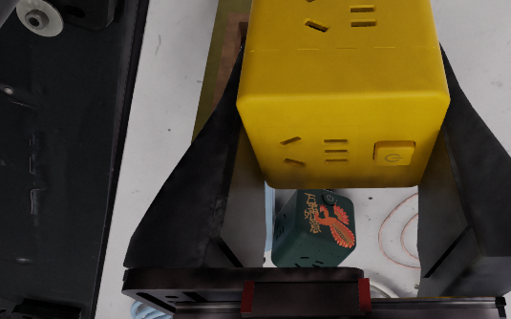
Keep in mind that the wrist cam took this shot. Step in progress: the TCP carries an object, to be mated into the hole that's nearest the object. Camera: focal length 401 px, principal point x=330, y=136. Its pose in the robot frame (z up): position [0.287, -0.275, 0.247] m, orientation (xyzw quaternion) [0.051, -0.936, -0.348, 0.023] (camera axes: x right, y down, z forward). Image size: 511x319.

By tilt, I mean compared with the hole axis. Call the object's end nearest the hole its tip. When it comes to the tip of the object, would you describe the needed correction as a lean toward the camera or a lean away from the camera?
Away

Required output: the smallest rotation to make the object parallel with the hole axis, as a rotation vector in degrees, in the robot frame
[-6, -3, -7]

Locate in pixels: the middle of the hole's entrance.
x=296, y=75

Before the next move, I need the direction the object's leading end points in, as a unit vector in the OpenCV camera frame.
[0.03, 0.53, 0.85]

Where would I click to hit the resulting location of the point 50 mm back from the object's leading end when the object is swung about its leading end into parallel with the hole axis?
x=361, y=57

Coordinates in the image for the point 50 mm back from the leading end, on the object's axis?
x=341, y=43

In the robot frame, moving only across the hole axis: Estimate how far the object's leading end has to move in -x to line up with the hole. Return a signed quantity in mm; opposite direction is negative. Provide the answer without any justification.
-22

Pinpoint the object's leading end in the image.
x=342, y=128

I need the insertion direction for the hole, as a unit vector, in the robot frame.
[-0.01, 0.92, -0.39]

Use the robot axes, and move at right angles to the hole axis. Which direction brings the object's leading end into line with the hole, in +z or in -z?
-z

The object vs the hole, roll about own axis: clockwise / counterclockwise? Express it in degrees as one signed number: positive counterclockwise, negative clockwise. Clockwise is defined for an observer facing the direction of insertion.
1.2

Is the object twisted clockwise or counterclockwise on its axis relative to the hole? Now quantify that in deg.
counterclockwise, 1.2°

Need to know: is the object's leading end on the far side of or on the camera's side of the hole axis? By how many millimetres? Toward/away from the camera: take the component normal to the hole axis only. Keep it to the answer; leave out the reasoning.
camera's side, 31 mm

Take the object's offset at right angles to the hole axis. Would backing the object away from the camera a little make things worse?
No

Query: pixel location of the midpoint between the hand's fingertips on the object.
x=341, y=66

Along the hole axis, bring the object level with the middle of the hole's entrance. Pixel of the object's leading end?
x=339, y=138

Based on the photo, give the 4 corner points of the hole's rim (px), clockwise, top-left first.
x=239, y=21, x=358, y=31, x=359, y=134, x=222, y=126

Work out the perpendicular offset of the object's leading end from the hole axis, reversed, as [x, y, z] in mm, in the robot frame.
[22.3, -12.7, -30.3]

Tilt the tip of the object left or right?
Left

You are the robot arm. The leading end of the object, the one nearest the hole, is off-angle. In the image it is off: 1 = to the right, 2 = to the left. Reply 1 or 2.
1
